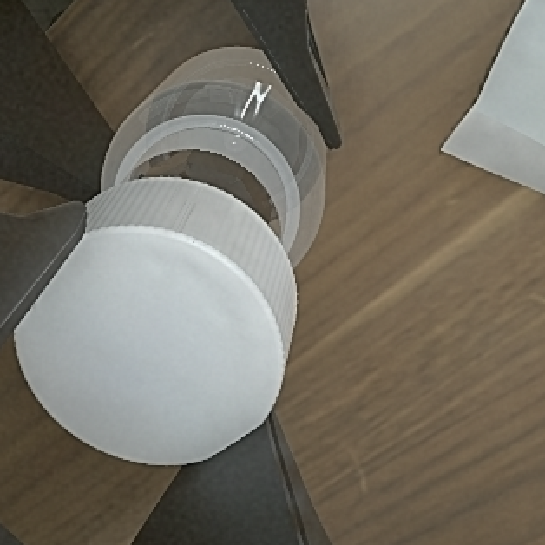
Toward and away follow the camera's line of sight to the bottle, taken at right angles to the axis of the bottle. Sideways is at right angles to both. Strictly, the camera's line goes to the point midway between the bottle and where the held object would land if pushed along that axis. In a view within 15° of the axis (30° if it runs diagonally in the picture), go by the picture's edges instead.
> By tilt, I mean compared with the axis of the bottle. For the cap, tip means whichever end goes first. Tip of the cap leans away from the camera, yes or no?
No
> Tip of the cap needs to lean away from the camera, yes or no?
Yes
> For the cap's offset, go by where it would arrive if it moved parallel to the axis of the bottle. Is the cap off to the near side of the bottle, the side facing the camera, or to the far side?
near
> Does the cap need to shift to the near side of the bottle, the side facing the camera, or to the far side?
far
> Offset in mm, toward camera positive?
2 mm
